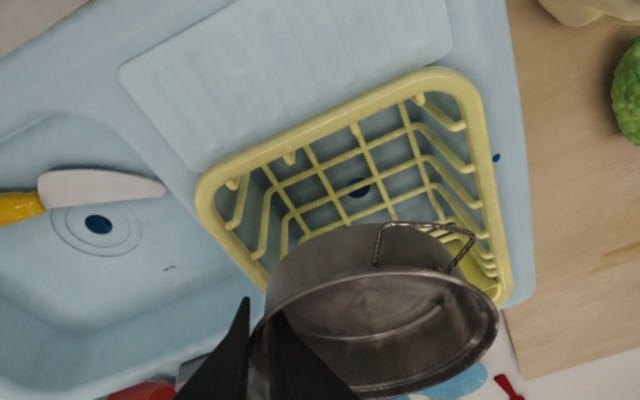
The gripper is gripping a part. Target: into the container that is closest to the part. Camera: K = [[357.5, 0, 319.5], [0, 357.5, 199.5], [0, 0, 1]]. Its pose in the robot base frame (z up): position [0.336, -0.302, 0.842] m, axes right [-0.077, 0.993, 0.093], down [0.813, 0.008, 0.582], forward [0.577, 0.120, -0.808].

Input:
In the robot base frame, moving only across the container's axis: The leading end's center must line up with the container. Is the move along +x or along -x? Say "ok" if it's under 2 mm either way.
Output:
+x
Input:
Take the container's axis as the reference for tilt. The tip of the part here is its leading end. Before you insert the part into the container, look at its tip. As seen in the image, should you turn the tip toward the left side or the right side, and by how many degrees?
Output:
The left side, 3 degrees
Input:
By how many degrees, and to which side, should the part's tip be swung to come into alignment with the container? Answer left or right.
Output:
3 degrees, left
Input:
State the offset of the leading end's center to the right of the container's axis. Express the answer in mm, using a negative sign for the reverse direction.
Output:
-13
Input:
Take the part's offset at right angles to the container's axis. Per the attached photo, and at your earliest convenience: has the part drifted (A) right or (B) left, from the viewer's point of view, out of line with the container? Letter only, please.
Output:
B
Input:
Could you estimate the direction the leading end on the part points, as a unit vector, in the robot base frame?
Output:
[-0.07, 0.02, -1.00]
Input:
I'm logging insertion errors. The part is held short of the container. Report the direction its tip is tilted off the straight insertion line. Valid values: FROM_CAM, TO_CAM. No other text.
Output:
TO_CAM
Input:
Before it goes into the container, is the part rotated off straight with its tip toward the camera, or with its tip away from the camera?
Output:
It's rotated with its tip toward the camera.
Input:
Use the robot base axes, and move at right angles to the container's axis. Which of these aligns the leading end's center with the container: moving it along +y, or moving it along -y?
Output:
+y
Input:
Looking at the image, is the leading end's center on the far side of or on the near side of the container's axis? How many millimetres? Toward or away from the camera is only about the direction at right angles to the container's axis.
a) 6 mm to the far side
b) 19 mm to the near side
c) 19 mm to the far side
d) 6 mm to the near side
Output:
b
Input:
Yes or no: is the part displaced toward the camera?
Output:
Yes
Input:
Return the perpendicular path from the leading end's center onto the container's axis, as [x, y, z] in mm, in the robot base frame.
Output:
[13.7, 18.3, 0.0]
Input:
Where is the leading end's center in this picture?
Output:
x=361, y=288
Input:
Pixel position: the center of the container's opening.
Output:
x=378, y=259
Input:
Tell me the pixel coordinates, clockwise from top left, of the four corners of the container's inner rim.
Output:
x=194, y=195, x=458, y=75, x=506, y=304, x=334, y=362
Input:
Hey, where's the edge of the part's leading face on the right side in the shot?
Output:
x=454, y=268
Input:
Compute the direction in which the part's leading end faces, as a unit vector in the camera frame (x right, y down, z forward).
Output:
[-0.06, -0.64, 0.77]
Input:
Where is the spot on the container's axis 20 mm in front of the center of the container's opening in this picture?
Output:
x=387, y=287
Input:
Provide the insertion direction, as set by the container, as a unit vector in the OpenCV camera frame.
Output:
[-0.09, -0.58, 0.81]
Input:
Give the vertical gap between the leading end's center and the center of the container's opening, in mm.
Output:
32
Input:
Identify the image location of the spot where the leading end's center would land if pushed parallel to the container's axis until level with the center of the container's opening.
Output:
x=350, y=242
